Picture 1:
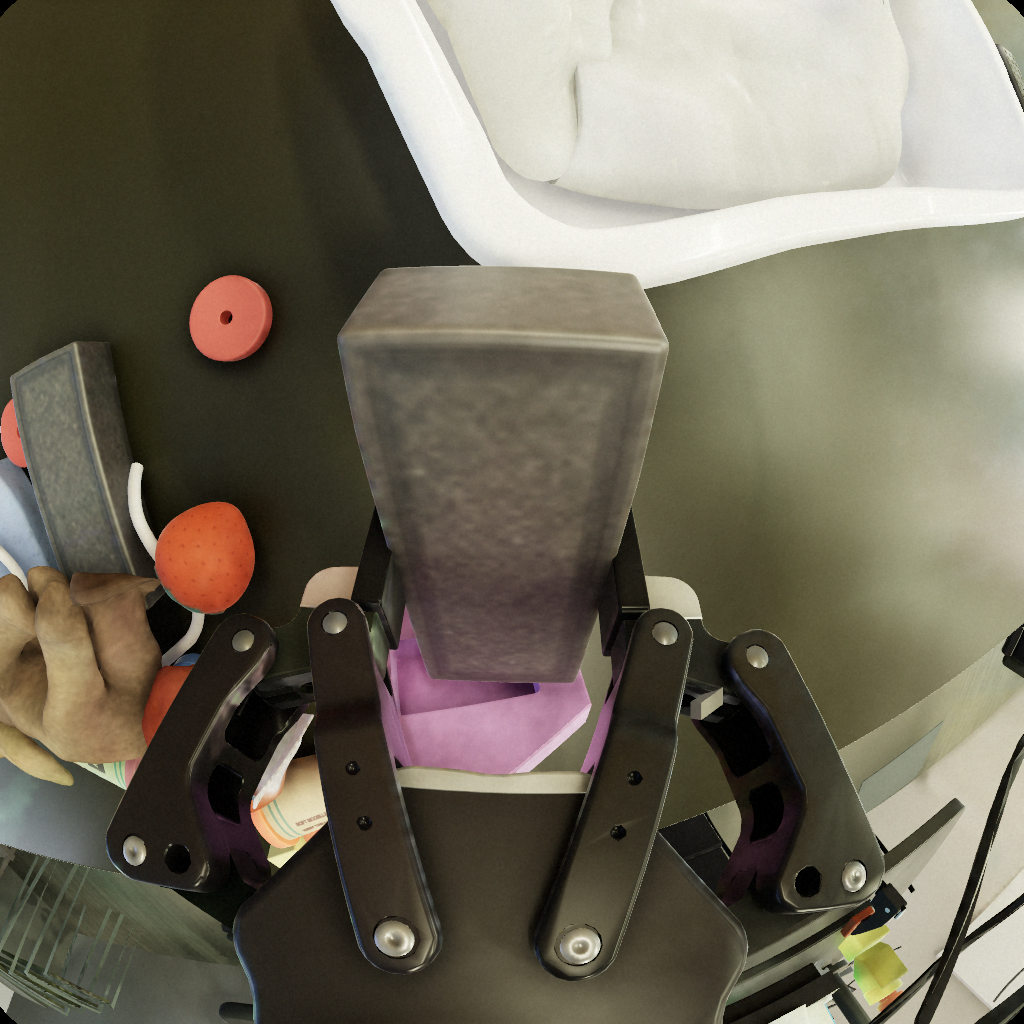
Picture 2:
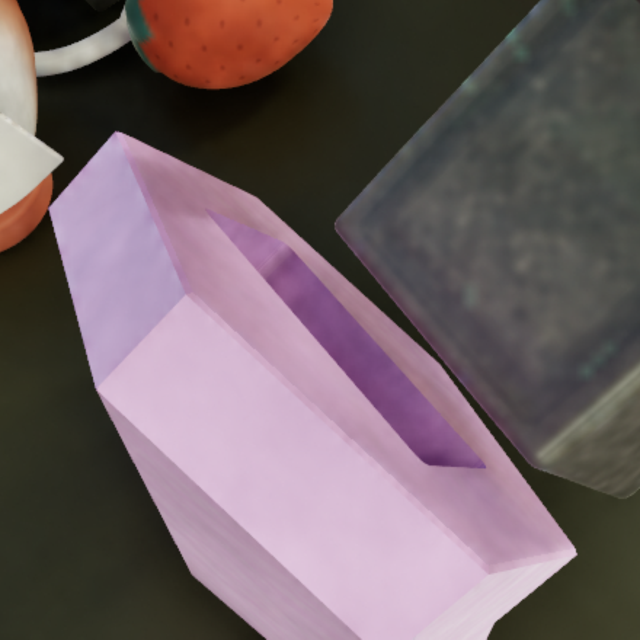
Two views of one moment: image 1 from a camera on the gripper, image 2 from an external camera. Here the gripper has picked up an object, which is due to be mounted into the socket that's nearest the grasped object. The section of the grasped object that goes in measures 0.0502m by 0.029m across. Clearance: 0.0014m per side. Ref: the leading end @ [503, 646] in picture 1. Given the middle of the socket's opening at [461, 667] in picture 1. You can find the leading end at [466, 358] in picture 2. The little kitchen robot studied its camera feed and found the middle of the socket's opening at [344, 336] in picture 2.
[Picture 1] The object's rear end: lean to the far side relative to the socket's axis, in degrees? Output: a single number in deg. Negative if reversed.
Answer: -3
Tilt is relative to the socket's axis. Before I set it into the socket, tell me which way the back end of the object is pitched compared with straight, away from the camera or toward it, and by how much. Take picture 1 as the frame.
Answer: Toward the camera by 3°
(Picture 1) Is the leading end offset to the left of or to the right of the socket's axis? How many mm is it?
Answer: 16 mm right
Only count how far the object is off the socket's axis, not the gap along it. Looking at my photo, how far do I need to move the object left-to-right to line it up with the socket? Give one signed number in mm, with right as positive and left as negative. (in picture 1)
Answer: -16 mm
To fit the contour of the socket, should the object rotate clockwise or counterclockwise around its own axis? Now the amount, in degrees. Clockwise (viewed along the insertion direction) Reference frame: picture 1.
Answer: 13 degrees counterclockwise
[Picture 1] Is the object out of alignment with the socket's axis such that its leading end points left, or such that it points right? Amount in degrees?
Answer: 0 degrees
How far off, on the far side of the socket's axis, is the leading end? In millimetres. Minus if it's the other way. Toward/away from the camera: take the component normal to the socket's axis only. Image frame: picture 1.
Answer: +1
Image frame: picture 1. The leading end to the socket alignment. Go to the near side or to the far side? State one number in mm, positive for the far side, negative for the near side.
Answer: -1
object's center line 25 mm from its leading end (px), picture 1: [503, 610]
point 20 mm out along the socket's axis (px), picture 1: [456, 640]
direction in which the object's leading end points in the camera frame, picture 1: [-0.02, 0.67, 0.74]
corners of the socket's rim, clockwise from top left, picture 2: [201, 206], [286, 242], [489, 468], [424, 465]
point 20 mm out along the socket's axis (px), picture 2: [435, 247]
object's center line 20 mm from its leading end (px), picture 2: [567, 262]
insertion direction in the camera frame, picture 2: [-0.64, 0.72, 0.28]
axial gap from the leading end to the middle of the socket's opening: 12 mm
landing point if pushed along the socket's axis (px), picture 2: [409, 411]
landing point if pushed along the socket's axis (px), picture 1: [503, 661]
